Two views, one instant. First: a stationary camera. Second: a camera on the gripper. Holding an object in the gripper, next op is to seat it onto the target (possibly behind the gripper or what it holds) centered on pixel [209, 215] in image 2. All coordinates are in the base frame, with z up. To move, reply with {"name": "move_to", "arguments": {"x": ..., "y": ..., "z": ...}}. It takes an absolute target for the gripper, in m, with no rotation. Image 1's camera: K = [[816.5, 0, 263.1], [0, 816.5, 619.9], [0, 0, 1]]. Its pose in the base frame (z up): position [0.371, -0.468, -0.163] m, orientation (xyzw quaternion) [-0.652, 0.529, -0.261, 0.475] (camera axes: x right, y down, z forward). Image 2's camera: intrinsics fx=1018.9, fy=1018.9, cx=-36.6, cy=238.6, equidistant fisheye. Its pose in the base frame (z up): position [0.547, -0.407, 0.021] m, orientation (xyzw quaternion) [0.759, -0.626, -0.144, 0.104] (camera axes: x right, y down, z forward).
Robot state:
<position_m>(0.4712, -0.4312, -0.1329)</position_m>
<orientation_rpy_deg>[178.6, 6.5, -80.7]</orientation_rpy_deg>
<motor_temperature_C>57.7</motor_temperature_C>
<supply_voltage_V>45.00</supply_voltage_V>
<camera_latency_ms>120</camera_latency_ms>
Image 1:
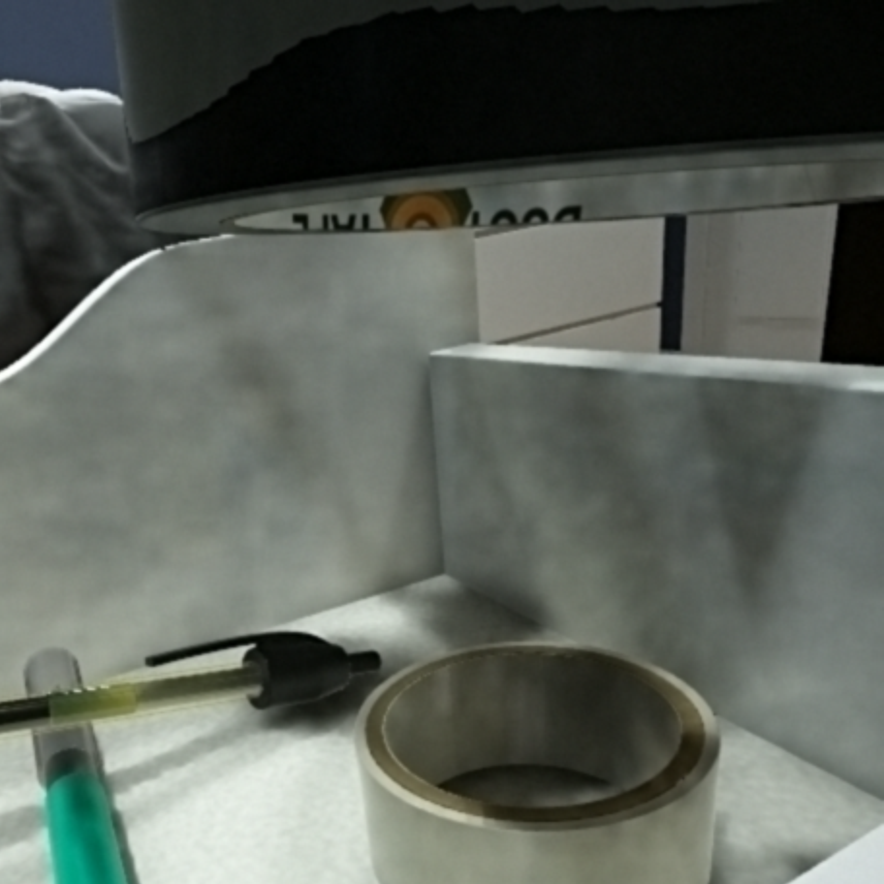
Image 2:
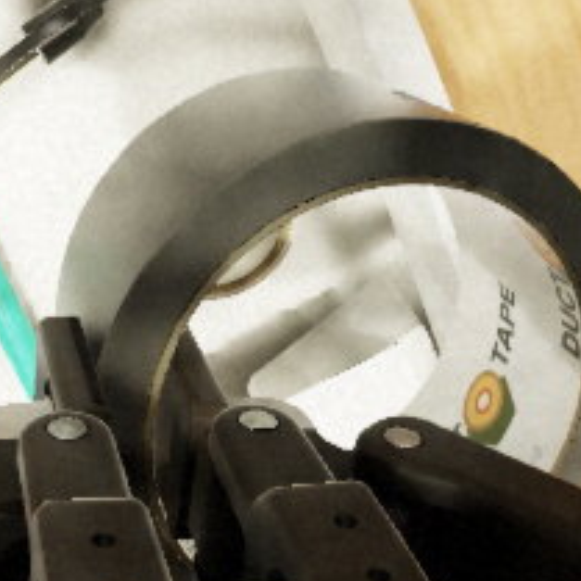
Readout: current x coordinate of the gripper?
0.4712 m

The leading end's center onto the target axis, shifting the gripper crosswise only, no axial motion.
{"name": "move_to", "arguments": {"x": 0.4676, "y": -0.4233, "z": -0.1329}}

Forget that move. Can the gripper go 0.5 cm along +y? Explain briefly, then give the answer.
Now at (0.4712, -0.4312, -0.1329)
Move by (0.0000, 0.0050, 0.0000)
x: 0.4712 + 0.0000 = 0.4712
y: -0.4312 + 0.0050 = -0.4262
z: -0.1329 + 0.0000 = -0.1329
Answer: {"name": "move_to", "arguments": {"x": 0.4712, "y": -0.4262, "z": -0.1329}}
